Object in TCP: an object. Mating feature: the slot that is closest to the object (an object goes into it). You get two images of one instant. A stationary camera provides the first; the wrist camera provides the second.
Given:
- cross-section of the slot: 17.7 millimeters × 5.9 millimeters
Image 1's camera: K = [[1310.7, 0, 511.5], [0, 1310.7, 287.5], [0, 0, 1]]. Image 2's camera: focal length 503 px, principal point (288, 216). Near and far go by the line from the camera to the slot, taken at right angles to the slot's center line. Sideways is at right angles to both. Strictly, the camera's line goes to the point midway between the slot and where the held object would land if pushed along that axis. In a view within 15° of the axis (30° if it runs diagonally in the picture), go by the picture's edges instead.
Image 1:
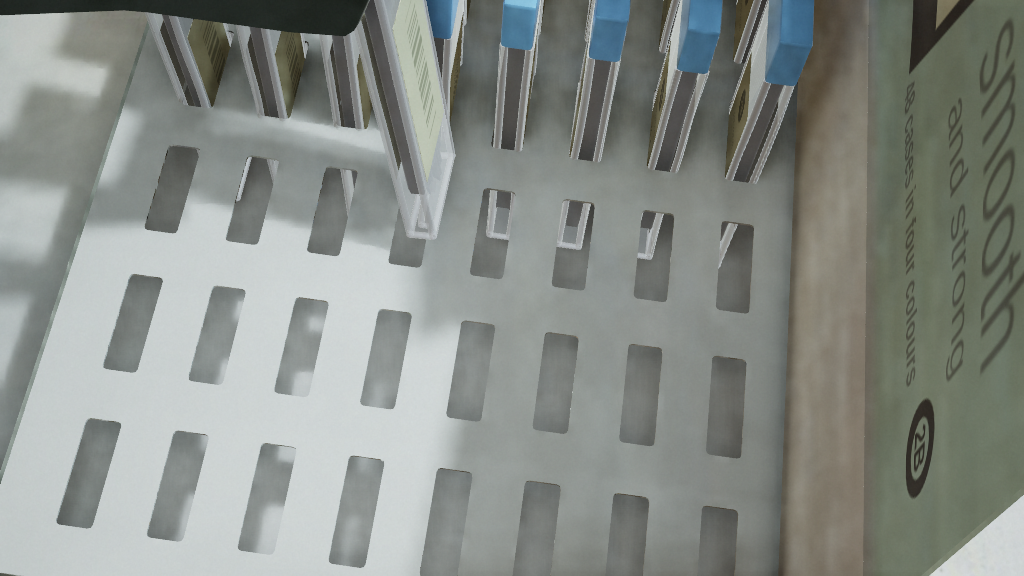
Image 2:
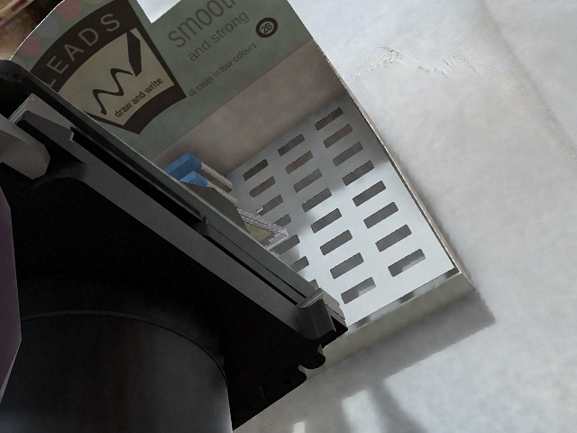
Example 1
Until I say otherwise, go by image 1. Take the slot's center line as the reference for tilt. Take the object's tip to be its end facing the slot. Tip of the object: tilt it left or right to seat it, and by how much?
Left by 7°

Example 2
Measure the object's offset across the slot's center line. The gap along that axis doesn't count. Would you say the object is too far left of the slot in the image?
No

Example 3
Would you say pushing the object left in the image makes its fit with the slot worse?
No

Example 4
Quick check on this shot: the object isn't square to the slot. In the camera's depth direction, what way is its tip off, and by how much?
Toward the camera, 4°

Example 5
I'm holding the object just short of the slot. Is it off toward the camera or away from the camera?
It's off away from the camera.

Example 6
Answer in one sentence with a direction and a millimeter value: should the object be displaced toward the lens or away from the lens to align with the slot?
It should be displaced 1.9 mm toward the lens.

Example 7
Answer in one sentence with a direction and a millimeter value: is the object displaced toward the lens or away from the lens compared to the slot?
It is displaced 1.9 mm away from the lens.

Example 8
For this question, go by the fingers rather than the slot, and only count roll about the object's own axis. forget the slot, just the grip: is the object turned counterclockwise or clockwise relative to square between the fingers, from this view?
clockwise

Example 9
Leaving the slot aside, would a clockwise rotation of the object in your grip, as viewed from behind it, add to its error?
Yes

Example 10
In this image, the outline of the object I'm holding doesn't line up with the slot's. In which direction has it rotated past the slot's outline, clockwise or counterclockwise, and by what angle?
Clockwise, 2°.
